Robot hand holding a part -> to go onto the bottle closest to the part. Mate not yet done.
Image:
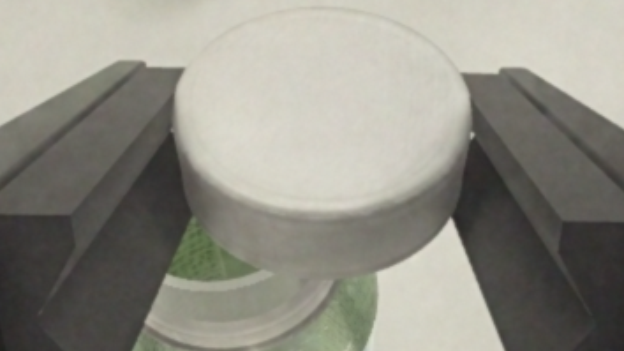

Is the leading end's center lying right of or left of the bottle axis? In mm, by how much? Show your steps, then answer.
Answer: Leading end at (323, 165), bottle at (215, 191)
Gap along the axis ≈ 7.6 mm
Pushed straight on, it lands at (323, 194)
Its miss has a component of 106.6 px right
Scale that way ≈ 6.46 px/mm
Offset = 106.6 / 6.46 = 16.5 mm
Answer: right, 16.5 mm

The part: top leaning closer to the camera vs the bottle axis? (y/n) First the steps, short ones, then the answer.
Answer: If it were straight, the part would be seen about 36° from end-on
It's seen about 43° from end-on
Its top leans 43 - 36 = 7° farther from the camera, so its leading end points closer to the camera
Answer: no

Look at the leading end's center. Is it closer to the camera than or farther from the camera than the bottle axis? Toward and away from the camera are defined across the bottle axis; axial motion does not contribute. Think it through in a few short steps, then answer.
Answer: Leading end at (323, 165), bottle at (215, 191)
Gap along the axis ≈ 7.6 mm
Pushed straight on, it lands at (323, 194)
Its miss has a component of 15.3 px closer to the camera
Scale that way ≈ 5.39 px/mm
Offset = 15.3 / 5.39 = 2.8 mm
Answer: closer

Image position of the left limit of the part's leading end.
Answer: (182, 178)

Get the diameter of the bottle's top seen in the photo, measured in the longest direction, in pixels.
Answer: 227 px

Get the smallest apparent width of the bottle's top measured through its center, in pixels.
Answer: 187 px

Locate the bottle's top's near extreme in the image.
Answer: (224, 291)

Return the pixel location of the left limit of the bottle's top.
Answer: (100, 204)

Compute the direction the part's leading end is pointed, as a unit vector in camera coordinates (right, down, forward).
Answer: [-0.03, 0.52, 0.85]

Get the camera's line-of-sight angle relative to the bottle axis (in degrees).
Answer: 35°
